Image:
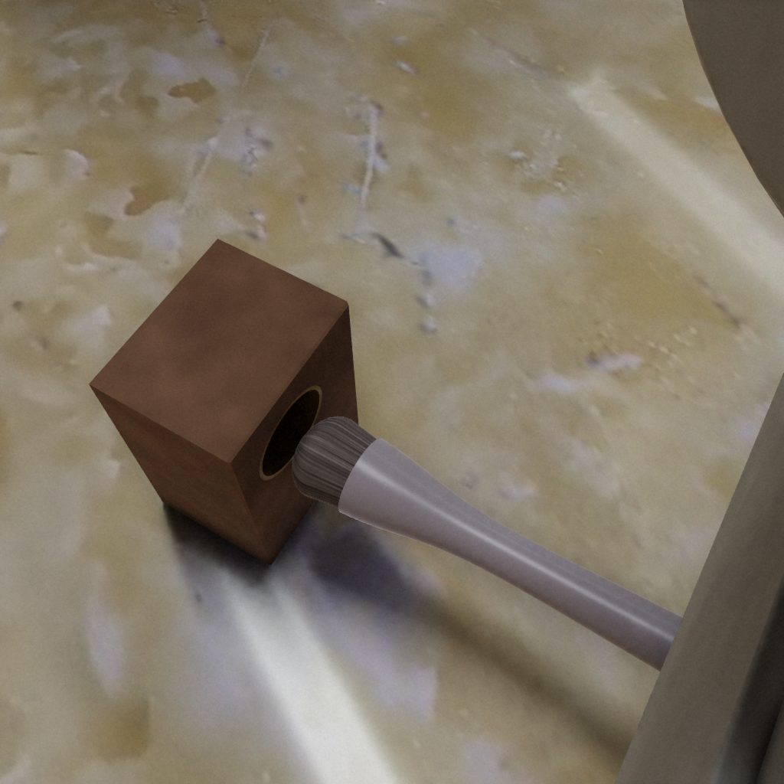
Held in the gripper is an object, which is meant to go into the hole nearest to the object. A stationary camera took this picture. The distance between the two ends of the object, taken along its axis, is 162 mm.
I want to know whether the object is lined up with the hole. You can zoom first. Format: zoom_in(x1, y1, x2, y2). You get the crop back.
zoom_in(210, 250, 610, 650)
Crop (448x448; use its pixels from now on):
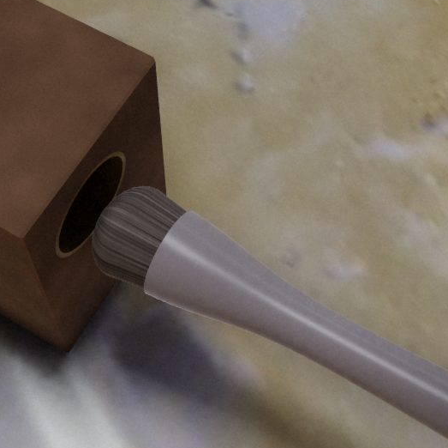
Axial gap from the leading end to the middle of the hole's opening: 0.0023 m
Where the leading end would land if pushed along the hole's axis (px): (92, 209)
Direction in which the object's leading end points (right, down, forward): [-0.86, -0.44, 0.27]
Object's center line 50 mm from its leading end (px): (370, 362)

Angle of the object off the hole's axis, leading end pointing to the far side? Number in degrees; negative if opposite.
1

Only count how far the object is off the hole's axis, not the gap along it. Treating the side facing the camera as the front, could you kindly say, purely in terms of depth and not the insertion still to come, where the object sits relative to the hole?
Behind it

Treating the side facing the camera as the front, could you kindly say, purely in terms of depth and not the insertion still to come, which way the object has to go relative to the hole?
Toward the front
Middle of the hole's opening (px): (91, 204)
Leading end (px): (103, 215)
